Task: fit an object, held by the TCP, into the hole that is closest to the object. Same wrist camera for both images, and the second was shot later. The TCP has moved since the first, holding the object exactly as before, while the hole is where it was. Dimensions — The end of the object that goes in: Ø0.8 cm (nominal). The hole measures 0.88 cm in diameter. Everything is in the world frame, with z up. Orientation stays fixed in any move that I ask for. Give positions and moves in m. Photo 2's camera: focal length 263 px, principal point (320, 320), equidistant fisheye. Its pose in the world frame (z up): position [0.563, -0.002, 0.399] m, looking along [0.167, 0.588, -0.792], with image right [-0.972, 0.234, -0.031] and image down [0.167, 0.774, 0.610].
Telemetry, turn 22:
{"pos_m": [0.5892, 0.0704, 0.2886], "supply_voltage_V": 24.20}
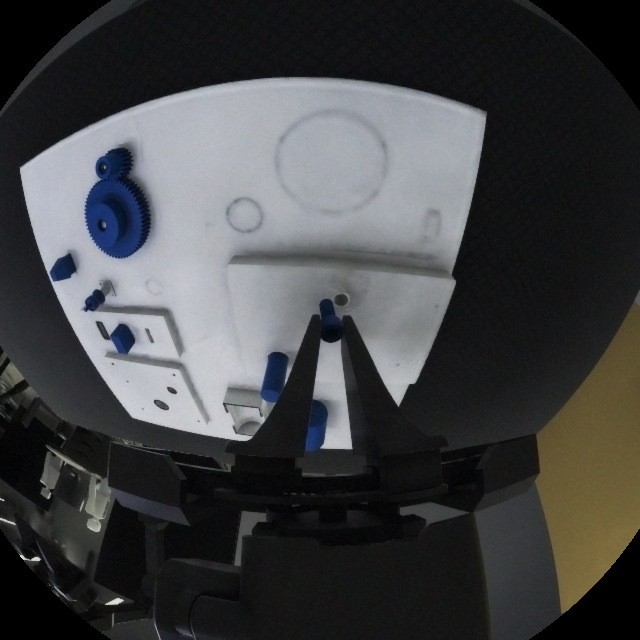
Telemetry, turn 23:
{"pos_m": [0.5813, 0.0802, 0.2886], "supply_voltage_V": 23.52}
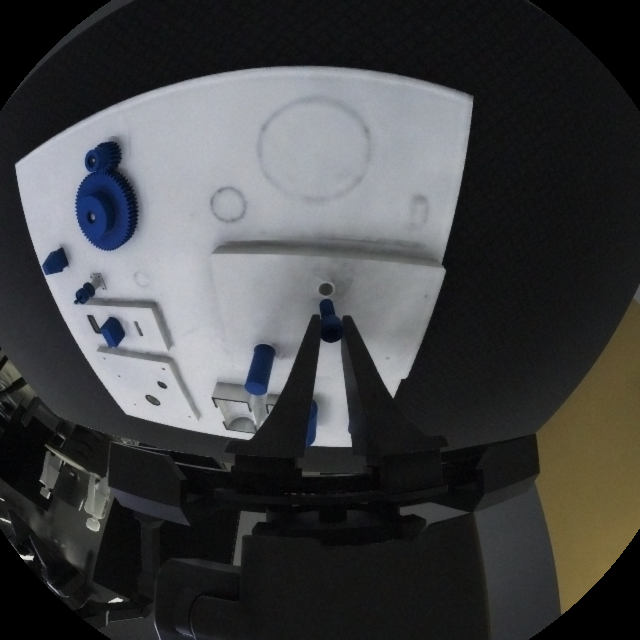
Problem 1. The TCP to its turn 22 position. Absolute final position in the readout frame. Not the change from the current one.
[0.5892, 0.0704, 0.2886]

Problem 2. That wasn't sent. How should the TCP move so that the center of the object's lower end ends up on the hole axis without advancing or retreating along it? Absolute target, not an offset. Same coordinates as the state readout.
[0.5810, 0.0780, 0.2886]

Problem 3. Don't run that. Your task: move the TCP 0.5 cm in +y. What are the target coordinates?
[0.5813, 0.0852, 0.2886]
